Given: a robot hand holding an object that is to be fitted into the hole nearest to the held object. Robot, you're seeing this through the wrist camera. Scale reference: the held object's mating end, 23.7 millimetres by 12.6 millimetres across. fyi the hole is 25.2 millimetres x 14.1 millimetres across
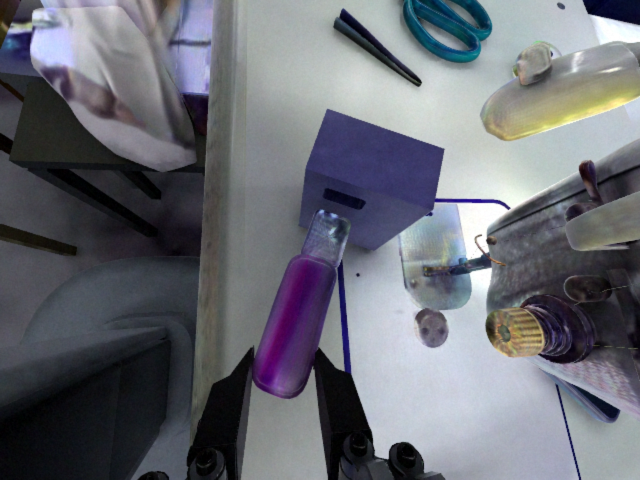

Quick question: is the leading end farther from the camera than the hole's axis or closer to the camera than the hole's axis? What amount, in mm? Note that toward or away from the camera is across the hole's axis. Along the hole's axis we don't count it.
Farther, 10.6 mm

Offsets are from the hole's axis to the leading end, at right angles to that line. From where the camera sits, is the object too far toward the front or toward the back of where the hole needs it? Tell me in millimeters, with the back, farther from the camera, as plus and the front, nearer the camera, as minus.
+10.6 mm

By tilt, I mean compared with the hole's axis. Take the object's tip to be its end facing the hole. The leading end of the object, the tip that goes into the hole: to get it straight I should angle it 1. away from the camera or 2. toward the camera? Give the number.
2

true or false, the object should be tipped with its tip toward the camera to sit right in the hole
true

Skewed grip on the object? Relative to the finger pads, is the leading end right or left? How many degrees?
Right, 20°

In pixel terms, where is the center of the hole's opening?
(343, 199)

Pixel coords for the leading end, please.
(333, 216)

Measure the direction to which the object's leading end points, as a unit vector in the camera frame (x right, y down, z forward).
[0.29, -0.89, 0.35]

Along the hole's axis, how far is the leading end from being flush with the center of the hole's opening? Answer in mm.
7.8 mm

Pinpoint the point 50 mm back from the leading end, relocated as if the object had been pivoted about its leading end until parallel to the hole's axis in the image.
(309, 295)

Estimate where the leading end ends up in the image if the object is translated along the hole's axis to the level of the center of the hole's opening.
(336, 205)
